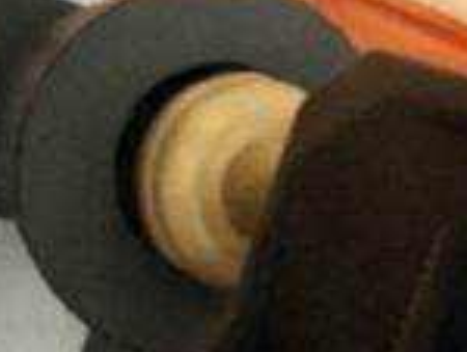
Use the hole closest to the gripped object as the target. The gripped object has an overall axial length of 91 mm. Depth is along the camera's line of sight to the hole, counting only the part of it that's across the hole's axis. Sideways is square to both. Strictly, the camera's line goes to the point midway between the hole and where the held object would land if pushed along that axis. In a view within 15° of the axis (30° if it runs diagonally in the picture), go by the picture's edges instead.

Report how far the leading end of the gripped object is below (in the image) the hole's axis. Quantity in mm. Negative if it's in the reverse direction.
0.2

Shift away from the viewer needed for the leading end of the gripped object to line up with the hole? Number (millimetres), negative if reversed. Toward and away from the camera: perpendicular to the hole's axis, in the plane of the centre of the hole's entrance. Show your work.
Leading end at (236, 177), hole at (224, 171)
Gap along the axis ≈ 1.5 mm
Pushed straight in, it lands at (233, 176)
Its miss has a component of 10.6 px away from the viewer
Scale that way ≈ 6.58 px/mm
Offset = 10.6 / 6.58 = 1.6 mm
=> -1.6
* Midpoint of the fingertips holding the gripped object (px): (432, 133)
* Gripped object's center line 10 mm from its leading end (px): (264, 188)
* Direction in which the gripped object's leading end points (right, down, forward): [-0.54, -0.08, 0.84]
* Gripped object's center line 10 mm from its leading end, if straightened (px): (258, 187)
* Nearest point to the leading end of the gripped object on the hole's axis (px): (227, 172)
